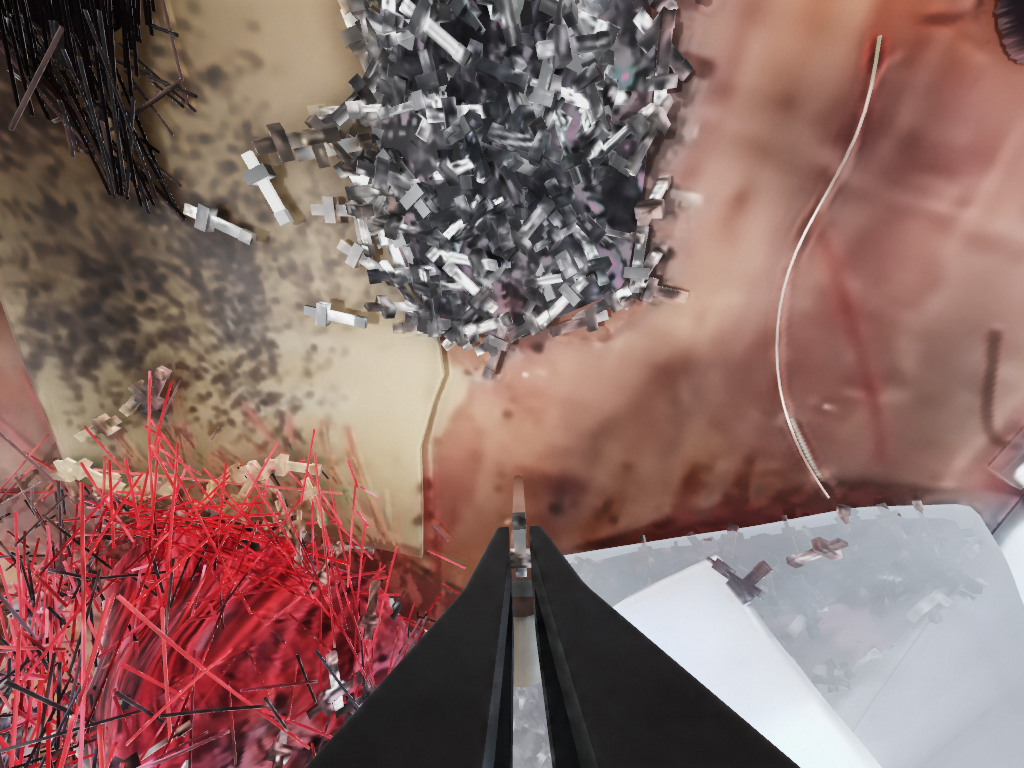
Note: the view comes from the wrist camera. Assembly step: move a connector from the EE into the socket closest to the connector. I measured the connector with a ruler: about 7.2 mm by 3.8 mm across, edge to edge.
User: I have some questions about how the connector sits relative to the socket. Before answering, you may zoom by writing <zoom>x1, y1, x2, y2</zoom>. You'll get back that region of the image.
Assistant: <zoom>440, 500, 560, 620</zoom>
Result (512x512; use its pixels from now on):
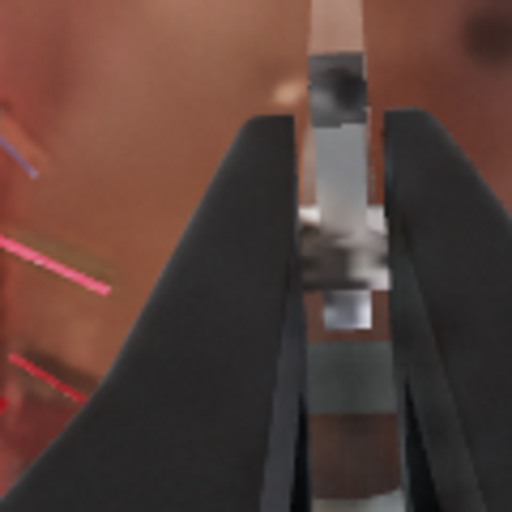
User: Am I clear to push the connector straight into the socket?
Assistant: No. Move the connector 2.3 mm towards the camera. Then slide it straight in.
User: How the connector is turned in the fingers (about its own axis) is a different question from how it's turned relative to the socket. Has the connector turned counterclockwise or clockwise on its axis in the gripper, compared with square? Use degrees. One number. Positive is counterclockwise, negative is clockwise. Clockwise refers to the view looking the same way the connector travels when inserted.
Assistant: -0.9
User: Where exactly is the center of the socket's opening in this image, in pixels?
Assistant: (341, 376)
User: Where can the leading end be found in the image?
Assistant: (347, 320)
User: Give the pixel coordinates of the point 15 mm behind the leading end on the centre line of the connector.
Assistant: (339, 131)
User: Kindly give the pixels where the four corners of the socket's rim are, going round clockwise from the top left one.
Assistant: (274, 343), (408, 341), (412, 411), (272, 414)
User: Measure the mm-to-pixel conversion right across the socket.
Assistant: 15.6
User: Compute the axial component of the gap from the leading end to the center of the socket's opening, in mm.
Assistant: 2.2 mm
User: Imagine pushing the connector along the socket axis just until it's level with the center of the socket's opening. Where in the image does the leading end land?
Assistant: (348, 346)
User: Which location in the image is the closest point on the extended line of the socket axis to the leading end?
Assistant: (340, 350)
